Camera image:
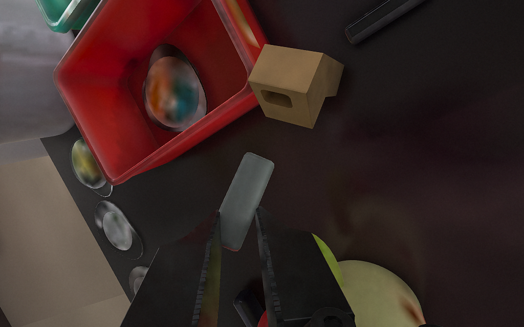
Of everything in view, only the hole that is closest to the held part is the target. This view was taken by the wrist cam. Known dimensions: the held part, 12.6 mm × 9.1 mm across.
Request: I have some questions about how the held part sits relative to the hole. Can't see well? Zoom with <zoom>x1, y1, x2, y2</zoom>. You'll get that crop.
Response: <zoom>160, 50, 410, 300</zoom>
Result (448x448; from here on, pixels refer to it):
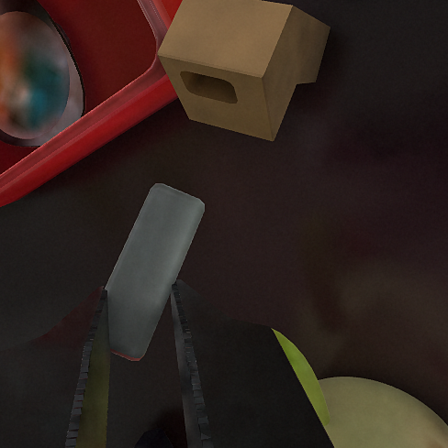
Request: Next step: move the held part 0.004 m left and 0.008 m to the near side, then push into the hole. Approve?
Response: No. That move goes the wrong way. Swing the held part's back end 4 degrees to the far side, pivoting on its leading end. Roll it 19 degrees counterclockwise, as seen from its back end. Shift the held part 0.004 m left and 0.008 m to the far side. Then push it straight in.
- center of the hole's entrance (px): (208, 87)
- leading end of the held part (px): (180, 194)
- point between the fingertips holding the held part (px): (141, 290)
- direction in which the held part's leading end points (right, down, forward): [0.38, -0.88, 0.28]
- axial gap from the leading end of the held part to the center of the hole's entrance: 0.030 m
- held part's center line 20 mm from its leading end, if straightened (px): (144, 278)
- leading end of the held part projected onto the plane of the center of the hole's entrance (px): (229, 80)
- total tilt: 4 degrees
